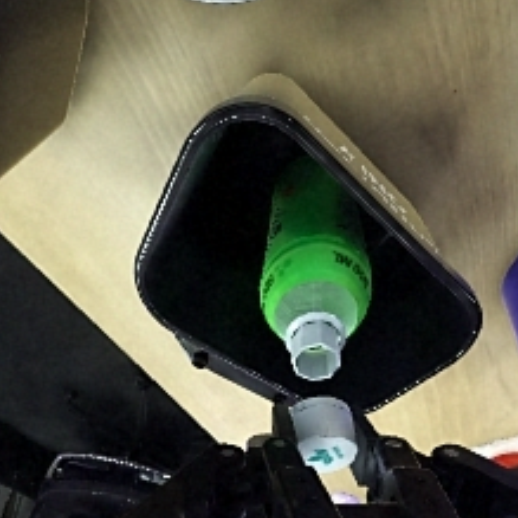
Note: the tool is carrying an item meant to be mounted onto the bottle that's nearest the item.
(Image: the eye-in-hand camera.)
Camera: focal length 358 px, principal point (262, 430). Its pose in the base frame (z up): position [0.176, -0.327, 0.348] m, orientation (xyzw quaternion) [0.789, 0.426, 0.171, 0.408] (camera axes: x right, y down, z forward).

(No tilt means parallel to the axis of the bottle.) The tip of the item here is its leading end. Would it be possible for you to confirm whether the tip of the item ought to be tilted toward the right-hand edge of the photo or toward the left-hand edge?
It ought to be tilted toward the right-hand edge.
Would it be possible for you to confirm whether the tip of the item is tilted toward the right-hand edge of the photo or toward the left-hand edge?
It is tilted toward the left-hand edge.
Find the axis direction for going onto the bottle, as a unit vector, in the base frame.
[0.00, 0.00, -1.00]
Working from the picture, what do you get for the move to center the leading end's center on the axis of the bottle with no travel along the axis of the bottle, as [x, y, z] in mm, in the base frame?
[-4.8, 2.3, 0.0]
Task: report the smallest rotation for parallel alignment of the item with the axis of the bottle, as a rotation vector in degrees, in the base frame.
[4, -4, 0]
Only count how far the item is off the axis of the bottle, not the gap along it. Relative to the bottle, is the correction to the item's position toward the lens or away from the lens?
Toward the lens
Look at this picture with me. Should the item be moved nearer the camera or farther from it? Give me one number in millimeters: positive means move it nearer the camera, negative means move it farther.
+5.3 mm
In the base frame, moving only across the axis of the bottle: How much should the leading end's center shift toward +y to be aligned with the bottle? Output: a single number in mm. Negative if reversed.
+2.3
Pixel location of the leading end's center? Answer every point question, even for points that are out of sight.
(317, 417)
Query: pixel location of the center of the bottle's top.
(315, 363)
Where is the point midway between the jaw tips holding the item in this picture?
(313, 422)
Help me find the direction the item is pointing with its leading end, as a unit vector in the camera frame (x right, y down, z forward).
[-0.02, -0.80, 0.60]
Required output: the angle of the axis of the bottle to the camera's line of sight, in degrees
41.6°
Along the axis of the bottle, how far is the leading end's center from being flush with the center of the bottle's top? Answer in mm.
30.9 mm
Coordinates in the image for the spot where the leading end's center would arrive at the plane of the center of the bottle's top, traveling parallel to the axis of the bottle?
(316, 371)
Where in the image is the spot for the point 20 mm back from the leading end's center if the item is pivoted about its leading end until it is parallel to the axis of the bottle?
(318, 454)
